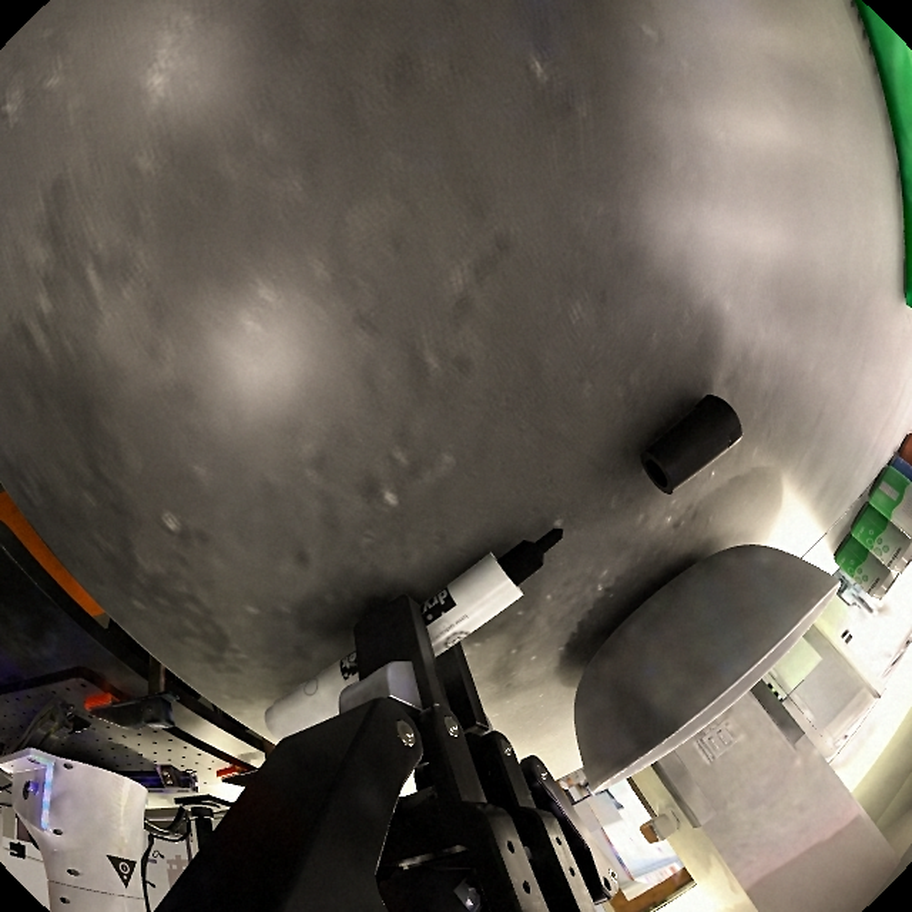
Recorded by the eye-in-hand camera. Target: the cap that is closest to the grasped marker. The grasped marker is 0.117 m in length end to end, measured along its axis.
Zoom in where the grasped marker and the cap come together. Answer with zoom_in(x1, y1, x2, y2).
zoom_in(440, 370, 750, 680)
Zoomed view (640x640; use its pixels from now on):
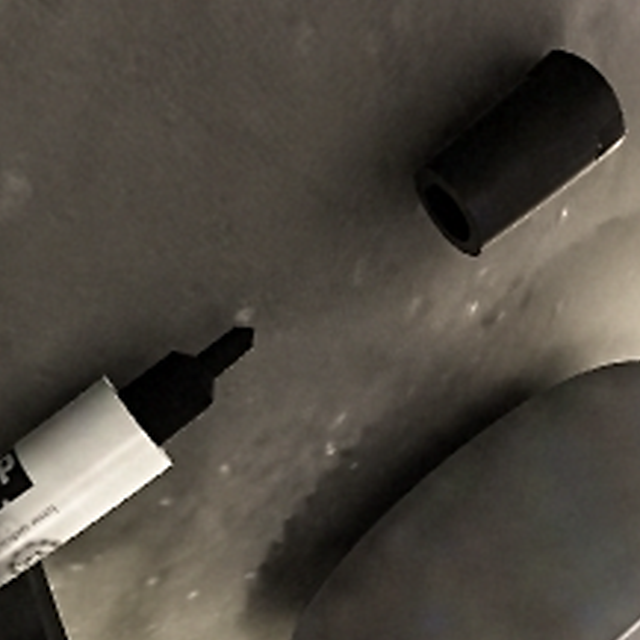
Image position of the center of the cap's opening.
(447,212)
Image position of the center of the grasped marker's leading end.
(254,328)
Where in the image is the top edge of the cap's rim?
(426,183)
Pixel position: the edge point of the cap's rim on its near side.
(457,204)
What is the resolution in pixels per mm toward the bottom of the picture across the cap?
6.6
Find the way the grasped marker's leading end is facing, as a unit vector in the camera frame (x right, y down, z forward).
[0.79, -0.61, 0.03]
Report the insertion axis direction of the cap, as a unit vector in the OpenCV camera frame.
[0.83, -0.55, -0.01]
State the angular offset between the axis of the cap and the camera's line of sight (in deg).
69 degrees
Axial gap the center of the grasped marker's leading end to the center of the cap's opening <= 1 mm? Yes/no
no
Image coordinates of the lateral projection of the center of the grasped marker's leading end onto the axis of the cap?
(265,346)
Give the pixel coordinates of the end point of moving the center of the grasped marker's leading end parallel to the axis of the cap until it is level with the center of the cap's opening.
(439,193)
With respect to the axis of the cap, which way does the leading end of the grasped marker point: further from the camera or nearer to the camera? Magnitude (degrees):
further, 1 degree
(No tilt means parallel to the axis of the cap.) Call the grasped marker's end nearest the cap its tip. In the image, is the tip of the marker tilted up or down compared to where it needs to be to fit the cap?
up
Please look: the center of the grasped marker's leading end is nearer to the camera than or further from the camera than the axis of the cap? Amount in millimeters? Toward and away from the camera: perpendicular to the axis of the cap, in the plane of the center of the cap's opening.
nearer, 1.8 mm
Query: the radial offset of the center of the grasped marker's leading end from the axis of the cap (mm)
3.5 mm
